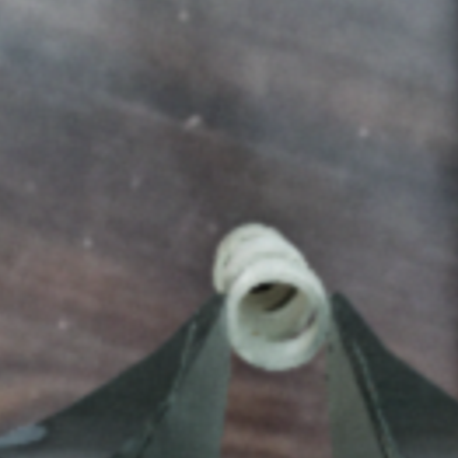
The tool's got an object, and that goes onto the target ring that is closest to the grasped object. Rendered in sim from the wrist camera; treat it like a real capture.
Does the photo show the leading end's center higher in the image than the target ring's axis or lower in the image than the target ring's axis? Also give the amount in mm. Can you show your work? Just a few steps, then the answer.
Leading end at (277, 305), target ring at (268, 297)
Gap along the axis ≈ 5.0 mm
Pushed straight on, it lands at (276, 299)
Its miss has a component of 1.6 px toward the bottom of the picture
Scale that way ≈ 4.38 px/mm
Offset = 1.6 / 4.38 = 0.4 mm
So: 0.4 mm lower

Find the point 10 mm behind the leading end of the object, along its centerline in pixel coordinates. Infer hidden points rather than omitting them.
(276, 321)

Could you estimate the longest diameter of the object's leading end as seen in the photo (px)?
99

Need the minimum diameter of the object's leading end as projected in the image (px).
93

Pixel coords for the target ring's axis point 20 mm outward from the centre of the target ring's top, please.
(273, 323)

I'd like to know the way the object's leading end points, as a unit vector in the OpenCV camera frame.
[0.04, -0.30, 0.95]

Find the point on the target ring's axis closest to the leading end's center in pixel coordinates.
(269, 303)
